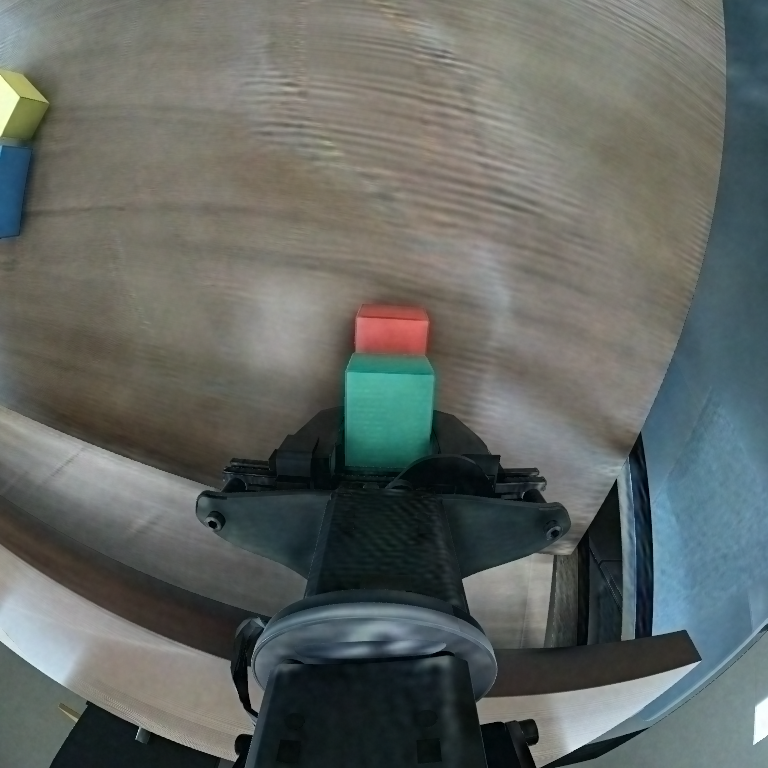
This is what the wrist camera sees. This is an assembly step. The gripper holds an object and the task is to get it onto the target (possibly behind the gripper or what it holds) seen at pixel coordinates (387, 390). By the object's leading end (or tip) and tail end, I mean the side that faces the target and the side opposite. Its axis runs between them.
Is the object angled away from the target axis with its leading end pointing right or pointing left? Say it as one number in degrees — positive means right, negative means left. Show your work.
Leading end at (386, 424)
20 mm back along its center line: (386, 445)
If it were straight, that would be at (385, 449)
The difference has a component of 0.9 px right
At about 2.73 px/mm, that's 0.9 / 2.73 = 0.3 mm
Its tail end leans asin(0.3 / 20) = 1° that way, so its leading end points left
So: -1

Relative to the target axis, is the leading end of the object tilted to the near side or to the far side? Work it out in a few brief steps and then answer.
Leading end at (386, 424)
20 mm back along its center line: (386, 445)
If it were straight, that would be at (385, 449)
The difference has a component of 3.7 px to the near side
At about 2.34 px/mm, that's 3.7 / 2.34 = 1.6 mm
Its tail end leans asin(1.6 / 20) = 5° that way, so its leading end points to the far side
So: far side

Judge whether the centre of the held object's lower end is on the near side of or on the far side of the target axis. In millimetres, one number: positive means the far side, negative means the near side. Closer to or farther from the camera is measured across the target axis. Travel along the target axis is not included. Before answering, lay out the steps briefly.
Leading end at (386, 424), target at (387, 390)
Gap along the axis ≈ 5.3 mm
Pushed straight on, it lands at (386, 419)
Its miss has a component of 28.8 px to the far side
Scale that way ≈ 2.18 px/mm
Offset = 28.8 / 2.18 = 13.2 mm
So: 13.2

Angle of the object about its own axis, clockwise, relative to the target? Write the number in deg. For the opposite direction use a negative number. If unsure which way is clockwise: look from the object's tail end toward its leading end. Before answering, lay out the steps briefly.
Across its leading end, its midline runs from (351, 423) to (422, 425)
Matched to the target, that would run from (351, 422) to (422, 426)
So it's rolled about 2° counterclockwise
So: -2

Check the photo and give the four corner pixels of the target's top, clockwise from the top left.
(354, 314), (430, 319), (416, 456), (350, 451)

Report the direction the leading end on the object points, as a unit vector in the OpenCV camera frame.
[0.01, -0.29, 0.96]

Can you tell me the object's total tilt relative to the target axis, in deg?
5
